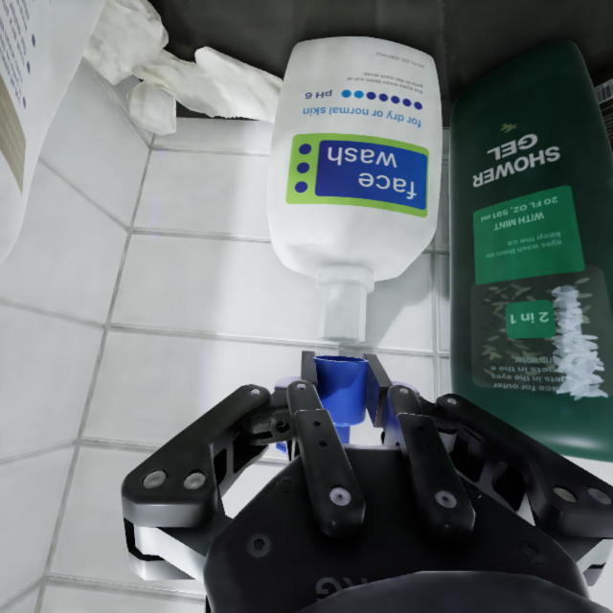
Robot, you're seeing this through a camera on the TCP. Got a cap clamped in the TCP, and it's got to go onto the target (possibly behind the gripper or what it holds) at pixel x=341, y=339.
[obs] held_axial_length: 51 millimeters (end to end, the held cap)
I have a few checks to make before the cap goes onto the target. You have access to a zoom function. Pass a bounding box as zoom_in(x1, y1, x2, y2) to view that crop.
zoom_in(290, 330, 420, 460)
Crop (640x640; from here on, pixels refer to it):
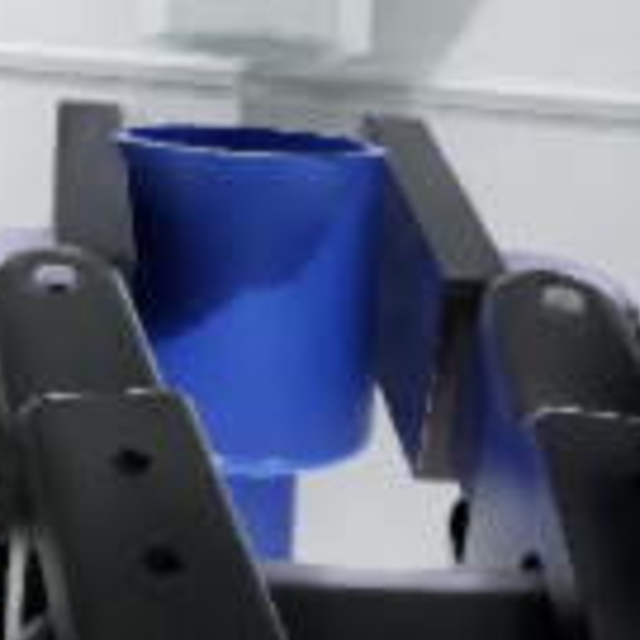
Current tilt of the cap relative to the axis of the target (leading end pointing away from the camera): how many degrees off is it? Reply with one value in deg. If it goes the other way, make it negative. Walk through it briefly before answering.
If it were straight, the cap would be seen about 85° from end-on
It's seen about 96° from end-on
Its back end leans 96 - 85 = 11° away from the camera, so its leading end points towards the camera
So: -11
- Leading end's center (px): (246, 138)
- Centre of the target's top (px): (251, 45)
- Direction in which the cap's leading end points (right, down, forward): [0.05, -1.00, 0.06]
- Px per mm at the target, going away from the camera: 1.4
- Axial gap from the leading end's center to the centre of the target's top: 10.1 mm
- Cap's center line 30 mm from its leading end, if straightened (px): (229, 432)
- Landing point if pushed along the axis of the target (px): (251, 45)
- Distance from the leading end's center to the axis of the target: 0.1 mm
